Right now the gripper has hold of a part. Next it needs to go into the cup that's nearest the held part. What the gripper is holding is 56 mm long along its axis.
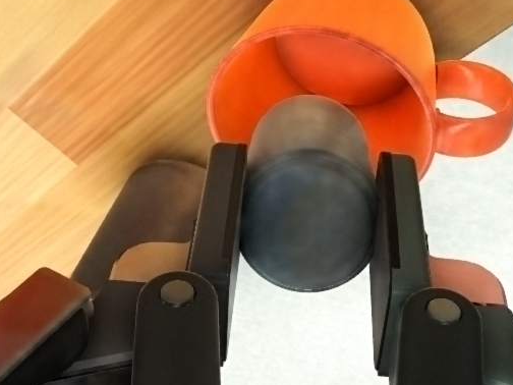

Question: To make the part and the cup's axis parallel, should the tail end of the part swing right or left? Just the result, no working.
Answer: Left
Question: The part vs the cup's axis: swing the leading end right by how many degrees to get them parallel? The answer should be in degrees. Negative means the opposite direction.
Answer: 5
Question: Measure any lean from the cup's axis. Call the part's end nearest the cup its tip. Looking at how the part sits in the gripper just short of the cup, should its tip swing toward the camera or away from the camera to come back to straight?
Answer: Its tip should swing 27° toward the camera.
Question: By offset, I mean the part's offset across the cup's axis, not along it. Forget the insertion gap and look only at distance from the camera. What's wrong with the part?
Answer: Too far from the camera.
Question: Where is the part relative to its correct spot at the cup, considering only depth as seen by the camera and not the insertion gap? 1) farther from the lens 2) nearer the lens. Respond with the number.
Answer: 1
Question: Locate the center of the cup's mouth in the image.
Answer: (318, 127)
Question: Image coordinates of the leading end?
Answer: (309, 151)
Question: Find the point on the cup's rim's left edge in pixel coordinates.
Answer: (214, 91)
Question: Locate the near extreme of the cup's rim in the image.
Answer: (348, 41)
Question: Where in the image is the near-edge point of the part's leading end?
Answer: (325, 96)
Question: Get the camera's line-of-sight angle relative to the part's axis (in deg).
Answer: 15
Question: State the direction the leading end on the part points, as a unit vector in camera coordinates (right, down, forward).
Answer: [0.03, -0.20, 0.98]
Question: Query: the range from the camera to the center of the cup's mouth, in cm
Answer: 22.6 cm
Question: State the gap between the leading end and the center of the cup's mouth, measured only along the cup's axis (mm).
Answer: 8.7
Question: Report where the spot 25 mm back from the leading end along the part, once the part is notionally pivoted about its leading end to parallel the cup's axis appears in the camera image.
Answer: (283, 222)
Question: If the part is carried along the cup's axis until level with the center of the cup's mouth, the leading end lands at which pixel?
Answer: (316, 129)
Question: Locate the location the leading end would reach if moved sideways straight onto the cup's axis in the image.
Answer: (310, 150)
